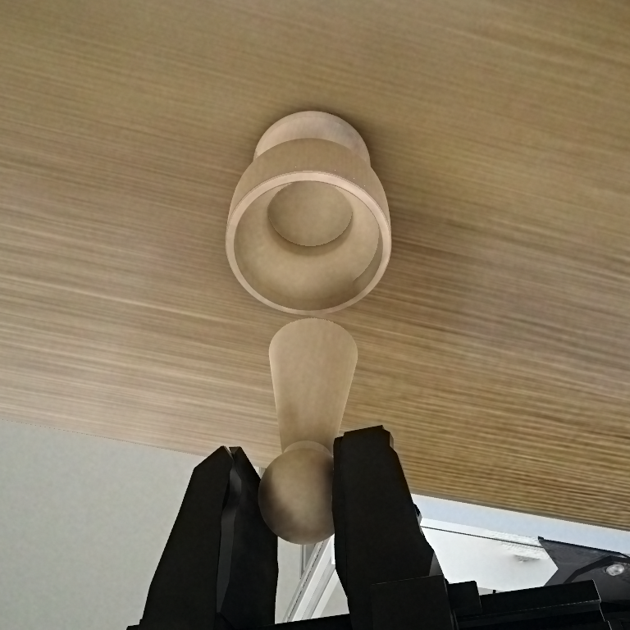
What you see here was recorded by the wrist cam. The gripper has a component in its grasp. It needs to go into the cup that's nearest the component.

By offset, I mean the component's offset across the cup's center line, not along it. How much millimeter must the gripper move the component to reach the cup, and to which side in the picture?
2 mm to the left

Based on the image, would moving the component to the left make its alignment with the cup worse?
No

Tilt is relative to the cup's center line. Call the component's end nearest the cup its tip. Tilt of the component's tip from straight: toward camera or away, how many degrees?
Away, 2°

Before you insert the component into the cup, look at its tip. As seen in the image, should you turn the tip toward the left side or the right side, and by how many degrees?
The left side, 2 degrees

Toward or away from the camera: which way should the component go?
Toward the camera

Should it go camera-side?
Yes.

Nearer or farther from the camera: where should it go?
nearer
